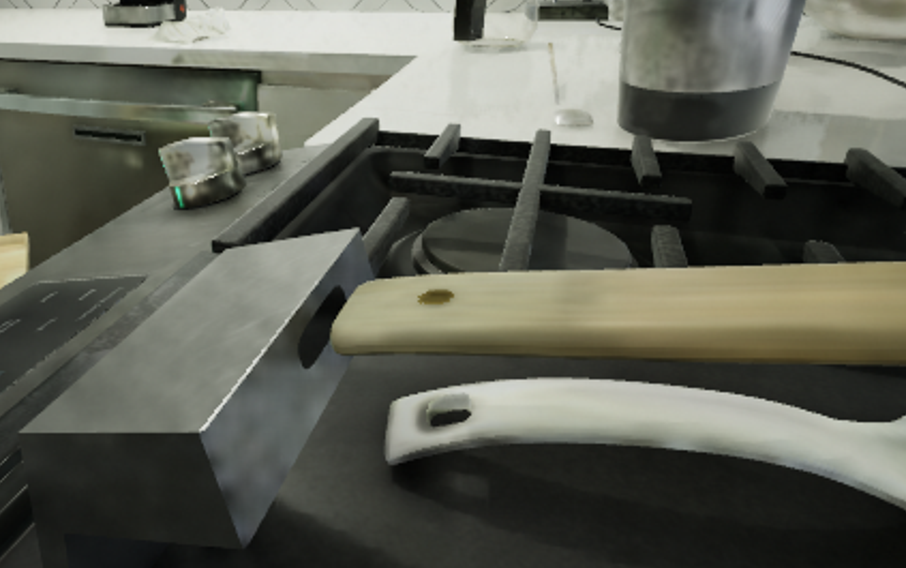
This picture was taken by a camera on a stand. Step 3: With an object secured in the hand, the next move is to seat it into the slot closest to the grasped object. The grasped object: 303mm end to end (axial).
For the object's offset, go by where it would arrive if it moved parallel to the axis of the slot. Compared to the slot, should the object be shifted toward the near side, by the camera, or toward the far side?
Toward the far side, 3 mm.
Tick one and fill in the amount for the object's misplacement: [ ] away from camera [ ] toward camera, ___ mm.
Toward camera, 3 mm
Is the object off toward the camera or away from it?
toward
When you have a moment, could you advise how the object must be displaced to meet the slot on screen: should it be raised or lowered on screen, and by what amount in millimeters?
Lowered, 1 mm
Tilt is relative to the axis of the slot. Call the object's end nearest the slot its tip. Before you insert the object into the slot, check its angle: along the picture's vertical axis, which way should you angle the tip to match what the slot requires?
Down
